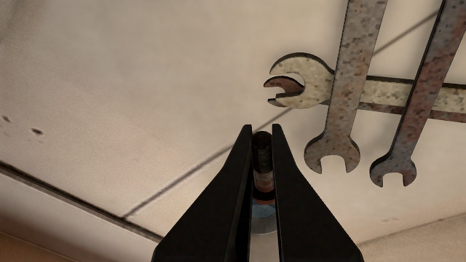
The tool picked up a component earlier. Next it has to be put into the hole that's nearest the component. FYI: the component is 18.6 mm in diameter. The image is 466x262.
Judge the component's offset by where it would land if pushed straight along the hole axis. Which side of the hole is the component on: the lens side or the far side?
the lens side
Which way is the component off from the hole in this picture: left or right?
right
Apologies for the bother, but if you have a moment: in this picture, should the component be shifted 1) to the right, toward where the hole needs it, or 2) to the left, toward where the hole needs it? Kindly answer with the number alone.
2
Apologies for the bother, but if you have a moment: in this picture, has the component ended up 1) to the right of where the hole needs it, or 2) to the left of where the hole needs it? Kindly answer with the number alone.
1
